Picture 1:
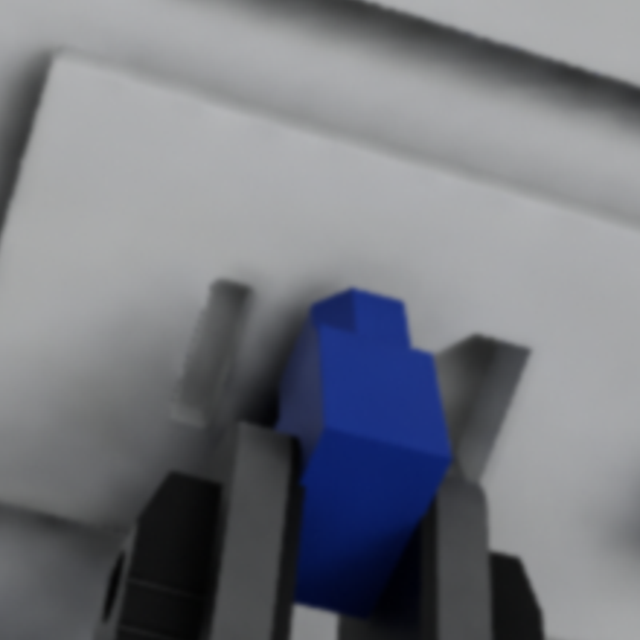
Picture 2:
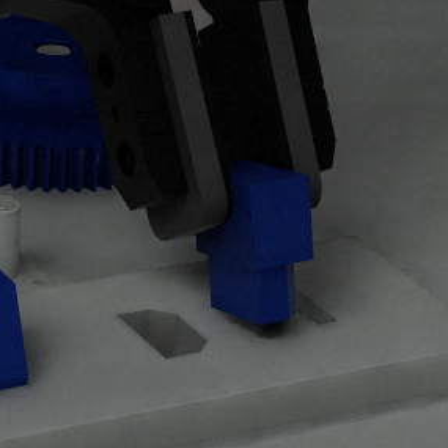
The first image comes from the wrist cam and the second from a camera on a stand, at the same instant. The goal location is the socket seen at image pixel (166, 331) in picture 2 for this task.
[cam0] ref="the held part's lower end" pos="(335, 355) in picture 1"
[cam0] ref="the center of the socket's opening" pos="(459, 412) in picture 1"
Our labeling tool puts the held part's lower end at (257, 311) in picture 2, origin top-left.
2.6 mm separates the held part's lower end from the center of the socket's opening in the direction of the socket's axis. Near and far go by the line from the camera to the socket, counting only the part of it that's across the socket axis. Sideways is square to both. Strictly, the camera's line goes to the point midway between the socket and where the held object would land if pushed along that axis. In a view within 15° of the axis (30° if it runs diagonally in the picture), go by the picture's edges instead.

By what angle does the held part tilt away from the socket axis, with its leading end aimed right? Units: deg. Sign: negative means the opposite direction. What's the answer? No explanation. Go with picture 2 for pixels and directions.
+7.5
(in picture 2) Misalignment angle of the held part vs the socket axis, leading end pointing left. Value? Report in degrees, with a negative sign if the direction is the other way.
-7.5
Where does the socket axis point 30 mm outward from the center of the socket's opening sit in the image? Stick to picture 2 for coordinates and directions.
(176, 174)
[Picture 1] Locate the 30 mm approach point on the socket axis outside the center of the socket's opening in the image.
(529, 565)
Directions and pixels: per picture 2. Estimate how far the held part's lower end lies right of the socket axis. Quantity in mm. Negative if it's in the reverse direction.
+15.9
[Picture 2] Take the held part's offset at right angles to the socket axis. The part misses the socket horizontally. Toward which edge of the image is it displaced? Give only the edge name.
right
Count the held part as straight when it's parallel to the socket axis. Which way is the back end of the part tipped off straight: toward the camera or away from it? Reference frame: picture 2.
The back end is tipped away from the camera.
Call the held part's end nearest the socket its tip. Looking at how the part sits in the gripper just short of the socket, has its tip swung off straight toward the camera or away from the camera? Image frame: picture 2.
Its tip has swung 11.5° toward the camera.
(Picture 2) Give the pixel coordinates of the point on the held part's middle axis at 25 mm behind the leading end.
(249, 174)
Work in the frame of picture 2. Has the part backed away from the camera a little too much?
Yes
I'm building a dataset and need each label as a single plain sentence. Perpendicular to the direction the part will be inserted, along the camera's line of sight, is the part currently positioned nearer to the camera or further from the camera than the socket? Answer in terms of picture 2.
It is positioned further from the camera.
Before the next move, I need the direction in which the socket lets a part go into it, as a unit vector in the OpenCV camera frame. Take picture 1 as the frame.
[-0.07, -0.24, 0.97]
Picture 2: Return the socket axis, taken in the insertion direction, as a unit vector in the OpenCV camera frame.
[-0.08, 0.92, 0.39]
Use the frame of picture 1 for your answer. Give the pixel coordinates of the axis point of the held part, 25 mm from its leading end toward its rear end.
(349, 525)
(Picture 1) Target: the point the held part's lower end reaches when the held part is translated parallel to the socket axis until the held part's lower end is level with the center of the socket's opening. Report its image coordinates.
(332, 345)
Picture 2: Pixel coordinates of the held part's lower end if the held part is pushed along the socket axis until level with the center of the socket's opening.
(256, 324)
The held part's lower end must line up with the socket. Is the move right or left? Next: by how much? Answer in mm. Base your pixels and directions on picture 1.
Right, 10.6 mm
